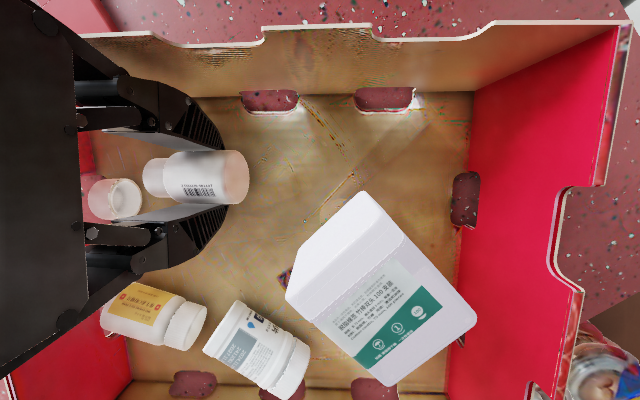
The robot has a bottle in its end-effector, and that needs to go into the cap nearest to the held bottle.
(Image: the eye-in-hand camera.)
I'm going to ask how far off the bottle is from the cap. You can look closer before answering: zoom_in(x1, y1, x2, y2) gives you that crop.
zoom_in(40, 60, 290, 310)
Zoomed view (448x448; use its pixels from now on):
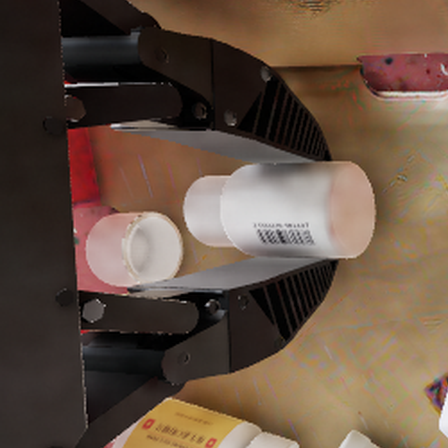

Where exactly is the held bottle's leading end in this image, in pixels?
(214, 211)

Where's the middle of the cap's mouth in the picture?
(155, 249)

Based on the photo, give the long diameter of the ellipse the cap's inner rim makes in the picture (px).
65 px

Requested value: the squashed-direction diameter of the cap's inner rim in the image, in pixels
53 px

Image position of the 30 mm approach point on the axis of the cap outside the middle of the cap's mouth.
(226, 249)

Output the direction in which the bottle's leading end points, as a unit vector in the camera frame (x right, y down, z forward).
[-0.98, -0.01, 0.20]

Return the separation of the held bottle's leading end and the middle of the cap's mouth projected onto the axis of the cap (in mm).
34 mm

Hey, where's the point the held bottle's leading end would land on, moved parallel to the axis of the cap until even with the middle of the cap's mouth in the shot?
(127, 212)

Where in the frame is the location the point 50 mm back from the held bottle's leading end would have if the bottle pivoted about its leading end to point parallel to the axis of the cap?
(344, 209)

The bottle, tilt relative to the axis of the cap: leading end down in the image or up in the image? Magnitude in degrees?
up, 1°

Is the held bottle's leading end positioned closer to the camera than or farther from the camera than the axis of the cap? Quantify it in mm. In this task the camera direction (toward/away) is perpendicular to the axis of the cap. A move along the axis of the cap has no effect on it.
closer, 12 mm

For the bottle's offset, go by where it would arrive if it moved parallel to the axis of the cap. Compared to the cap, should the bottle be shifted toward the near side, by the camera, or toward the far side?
Toward the far side, 12 mm.

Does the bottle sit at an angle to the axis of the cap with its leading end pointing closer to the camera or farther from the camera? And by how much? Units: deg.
farther, 8°

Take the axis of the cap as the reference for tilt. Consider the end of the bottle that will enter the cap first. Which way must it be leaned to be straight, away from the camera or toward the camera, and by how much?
Toward the camera, 8°

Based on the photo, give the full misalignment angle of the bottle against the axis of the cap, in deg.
8°
